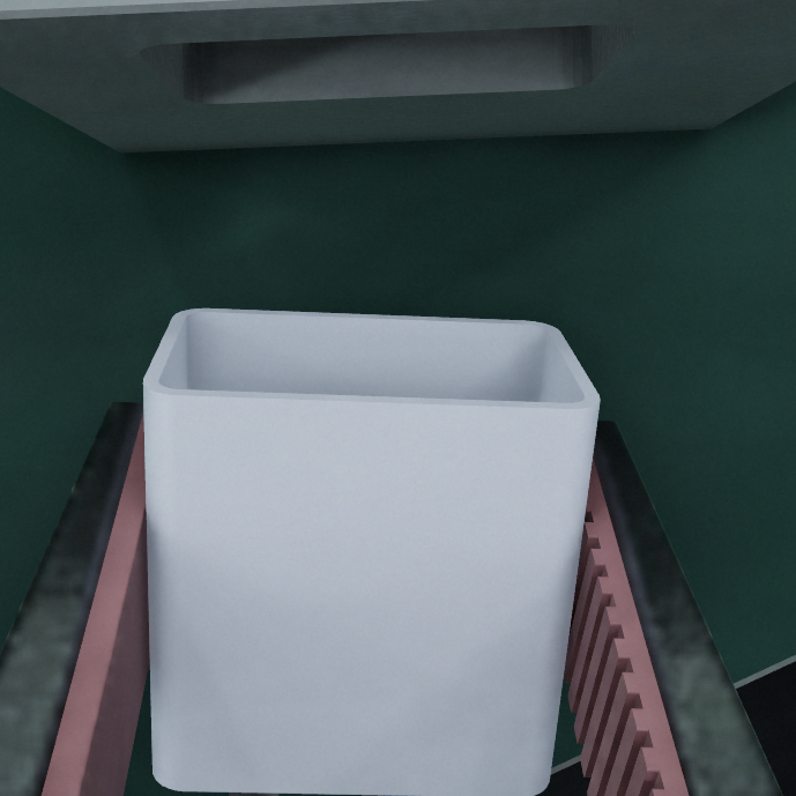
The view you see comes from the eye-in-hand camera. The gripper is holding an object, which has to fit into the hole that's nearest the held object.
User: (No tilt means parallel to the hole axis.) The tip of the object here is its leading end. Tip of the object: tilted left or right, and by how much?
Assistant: Right by 5°
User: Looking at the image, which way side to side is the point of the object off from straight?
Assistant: Right
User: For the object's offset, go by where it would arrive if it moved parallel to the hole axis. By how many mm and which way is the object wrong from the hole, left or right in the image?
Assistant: 3.0 mm left
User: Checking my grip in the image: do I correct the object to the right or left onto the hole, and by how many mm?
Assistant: Right, 3.0 mm
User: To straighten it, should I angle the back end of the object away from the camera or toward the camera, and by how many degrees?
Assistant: Toward the camera, 17 degrees
